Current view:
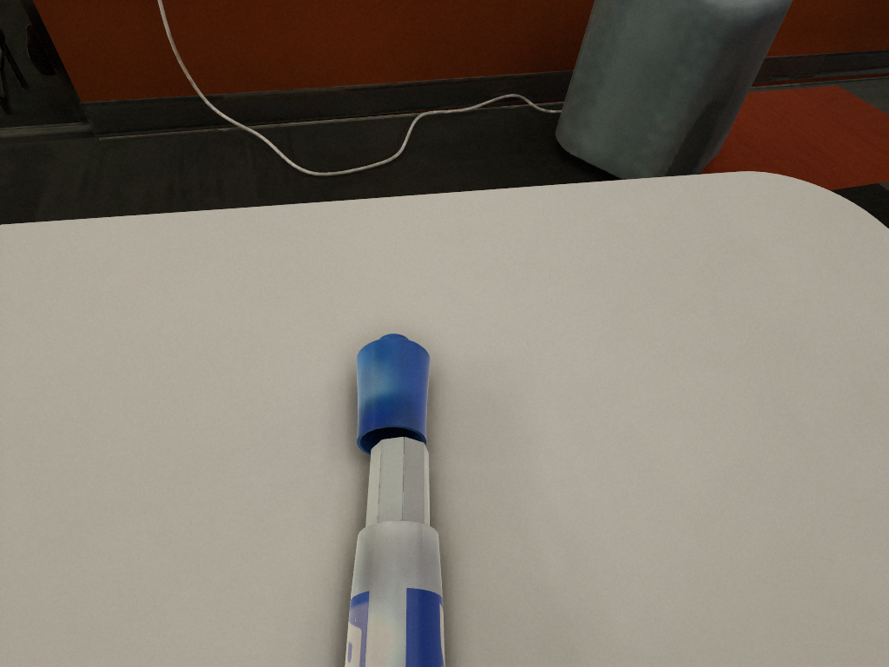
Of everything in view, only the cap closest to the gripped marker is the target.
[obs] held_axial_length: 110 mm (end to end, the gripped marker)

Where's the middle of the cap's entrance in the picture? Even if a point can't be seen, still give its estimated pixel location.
(391, 442)
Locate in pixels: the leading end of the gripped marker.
(400, 451)
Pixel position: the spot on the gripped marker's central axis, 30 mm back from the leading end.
(396, 597)
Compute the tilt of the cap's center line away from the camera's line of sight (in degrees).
62°
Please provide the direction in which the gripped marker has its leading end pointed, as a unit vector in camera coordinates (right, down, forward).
[-0.04, -0.74, 0.67]
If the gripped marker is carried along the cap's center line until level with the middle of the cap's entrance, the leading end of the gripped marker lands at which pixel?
(400, 442)
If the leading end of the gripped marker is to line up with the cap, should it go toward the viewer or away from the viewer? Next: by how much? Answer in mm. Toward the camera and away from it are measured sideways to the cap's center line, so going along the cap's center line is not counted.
Away, 0.4 mm
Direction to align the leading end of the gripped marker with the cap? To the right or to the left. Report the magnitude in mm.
Left, 1.9 mm
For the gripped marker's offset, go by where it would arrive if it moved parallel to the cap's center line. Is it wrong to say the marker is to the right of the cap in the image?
No
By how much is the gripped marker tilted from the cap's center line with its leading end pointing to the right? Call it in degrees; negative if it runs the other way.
1
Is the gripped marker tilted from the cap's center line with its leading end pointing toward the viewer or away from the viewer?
Away
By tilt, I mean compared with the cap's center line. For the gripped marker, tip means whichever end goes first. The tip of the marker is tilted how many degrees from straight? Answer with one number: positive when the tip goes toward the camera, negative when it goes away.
-2°
